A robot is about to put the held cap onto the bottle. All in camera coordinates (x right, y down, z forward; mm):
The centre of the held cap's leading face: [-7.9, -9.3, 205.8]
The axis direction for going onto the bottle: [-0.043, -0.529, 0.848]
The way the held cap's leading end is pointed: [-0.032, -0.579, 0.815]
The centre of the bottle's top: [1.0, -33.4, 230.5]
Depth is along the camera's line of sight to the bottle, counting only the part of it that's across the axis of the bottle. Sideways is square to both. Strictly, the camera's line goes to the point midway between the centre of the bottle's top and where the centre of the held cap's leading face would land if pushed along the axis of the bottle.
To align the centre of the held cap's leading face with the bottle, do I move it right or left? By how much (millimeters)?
right, 11 mm
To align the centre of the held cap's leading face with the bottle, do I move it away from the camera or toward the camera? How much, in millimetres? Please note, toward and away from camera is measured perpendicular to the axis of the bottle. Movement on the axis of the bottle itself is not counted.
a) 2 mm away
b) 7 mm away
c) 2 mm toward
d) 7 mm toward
d
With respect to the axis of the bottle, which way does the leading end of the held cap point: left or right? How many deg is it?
right, 0.8°
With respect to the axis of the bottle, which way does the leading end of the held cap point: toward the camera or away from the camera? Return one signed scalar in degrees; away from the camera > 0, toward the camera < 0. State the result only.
-3.4
